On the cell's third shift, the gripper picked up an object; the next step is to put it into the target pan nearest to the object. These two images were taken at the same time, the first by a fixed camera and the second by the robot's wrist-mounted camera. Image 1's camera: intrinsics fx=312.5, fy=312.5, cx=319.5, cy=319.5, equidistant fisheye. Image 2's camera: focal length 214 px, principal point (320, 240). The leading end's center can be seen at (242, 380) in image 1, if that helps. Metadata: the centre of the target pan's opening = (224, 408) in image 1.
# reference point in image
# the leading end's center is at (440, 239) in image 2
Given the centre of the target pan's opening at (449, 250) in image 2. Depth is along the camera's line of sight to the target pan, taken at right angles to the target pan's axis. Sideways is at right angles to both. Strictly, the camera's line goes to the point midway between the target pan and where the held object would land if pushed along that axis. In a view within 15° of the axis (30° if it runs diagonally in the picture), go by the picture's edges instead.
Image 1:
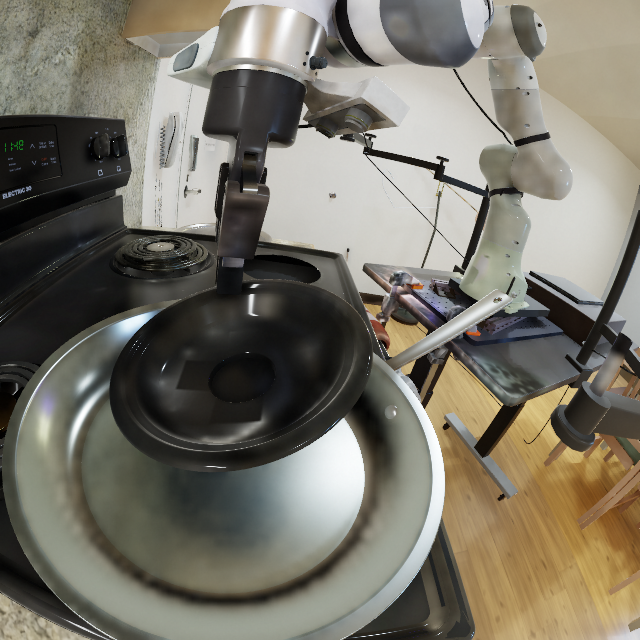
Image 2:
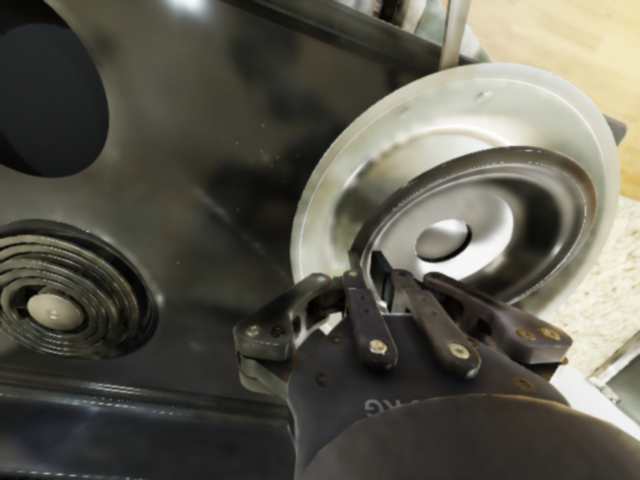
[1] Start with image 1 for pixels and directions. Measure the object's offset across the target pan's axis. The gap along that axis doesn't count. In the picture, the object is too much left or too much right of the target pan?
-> Too much right
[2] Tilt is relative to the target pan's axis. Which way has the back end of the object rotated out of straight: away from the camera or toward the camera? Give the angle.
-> Toward the camera, 2°
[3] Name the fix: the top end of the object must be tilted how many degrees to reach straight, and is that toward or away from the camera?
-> 2 degrees away from the camera
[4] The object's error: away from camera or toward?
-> Away from the camera.
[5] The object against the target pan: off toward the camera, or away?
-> away
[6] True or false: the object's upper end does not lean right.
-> true
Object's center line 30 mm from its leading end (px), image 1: (233, 348)
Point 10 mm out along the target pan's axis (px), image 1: (224, 398)
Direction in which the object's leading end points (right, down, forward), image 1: [0.06, 0.83, 0.56]
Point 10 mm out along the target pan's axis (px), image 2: (455, 254)
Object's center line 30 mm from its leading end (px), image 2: (457, 260)
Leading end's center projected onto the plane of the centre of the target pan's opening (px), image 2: (435, 236)
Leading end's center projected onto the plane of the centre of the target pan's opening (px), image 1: (242, 389)
